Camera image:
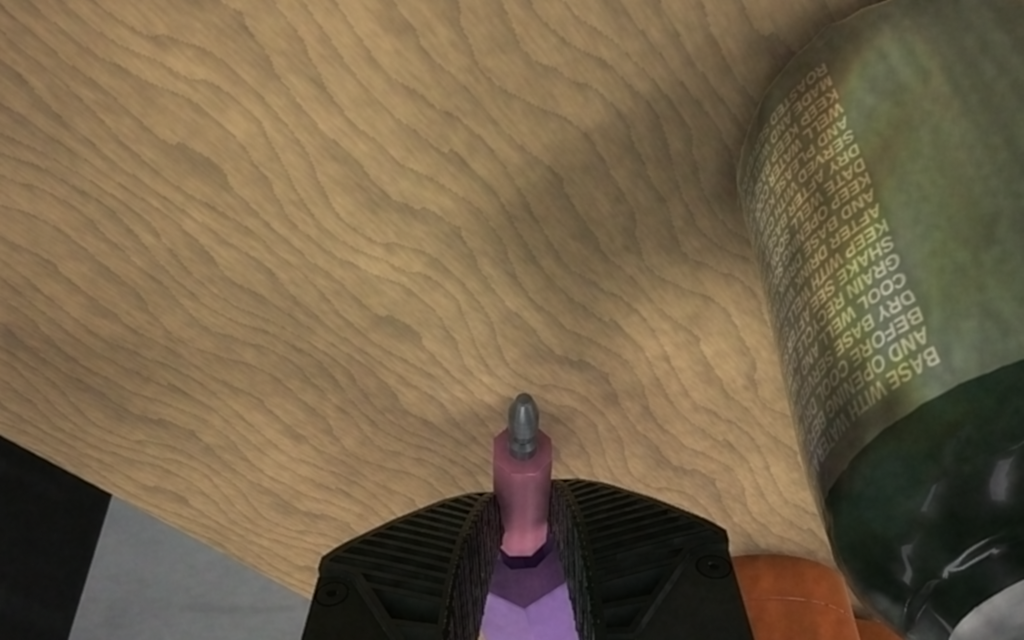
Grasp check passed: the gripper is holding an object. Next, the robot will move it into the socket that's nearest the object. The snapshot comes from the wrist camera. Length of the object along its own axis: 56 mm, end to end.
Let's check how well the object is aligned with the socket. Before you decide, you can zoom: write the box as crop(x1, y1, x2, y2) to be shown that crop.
crop(430, 410, 610, 590)
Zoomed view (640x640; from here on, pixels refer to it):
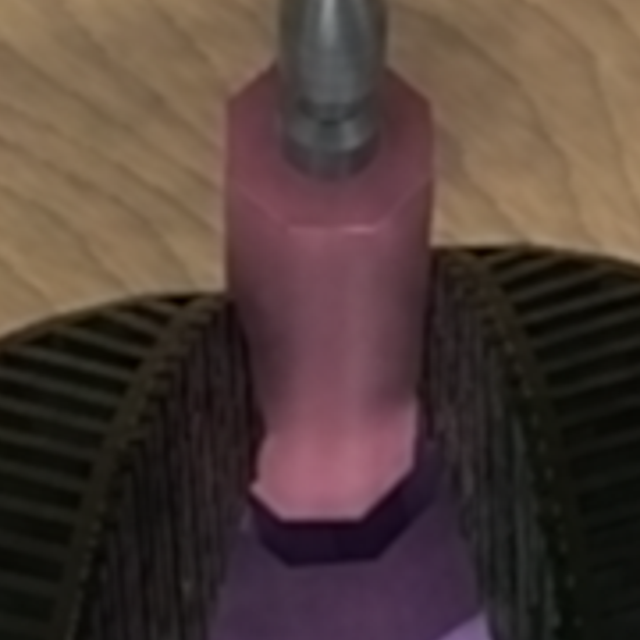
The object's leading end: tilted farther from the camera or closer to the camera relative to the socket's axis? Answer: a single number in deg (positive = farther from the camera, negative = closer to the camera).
5
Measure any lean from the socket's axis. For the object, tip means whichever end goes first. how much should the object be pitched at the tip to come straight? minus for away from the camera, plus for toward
+5°
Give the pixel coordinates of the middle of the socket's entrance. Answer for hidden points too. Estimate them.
(330, 467)
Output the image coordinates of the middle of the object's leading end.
(319, 434)
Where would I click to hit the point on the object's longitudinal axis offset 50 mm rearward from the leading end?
(333, 23)
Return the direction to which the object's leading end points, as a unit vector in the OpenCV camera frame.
[-0.01, 0.62, 0.78]
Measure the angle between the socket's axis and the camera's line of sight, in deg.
29°
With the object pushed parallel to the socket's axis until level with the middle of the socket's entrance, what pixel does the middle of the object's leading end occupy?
(327, 463)
